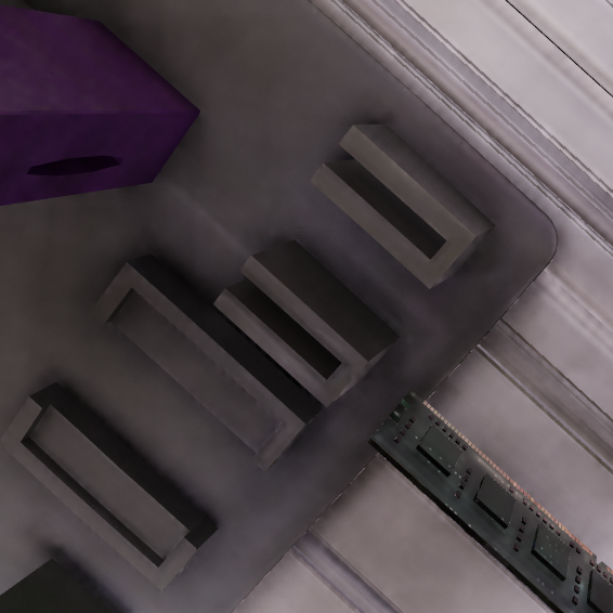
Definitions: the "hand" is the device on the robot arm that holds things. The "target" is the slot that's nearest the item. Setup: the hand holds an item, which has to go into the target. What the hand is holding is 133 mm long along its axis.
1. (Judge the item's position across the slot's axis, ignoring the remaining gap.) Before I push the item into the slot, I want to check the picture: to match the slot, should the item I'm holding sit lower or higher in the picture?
lower
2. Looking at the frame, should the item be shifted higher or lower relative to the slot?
Lower
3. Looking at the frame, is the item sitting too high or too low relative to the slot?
Too high
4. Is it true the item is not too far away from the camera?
Yes
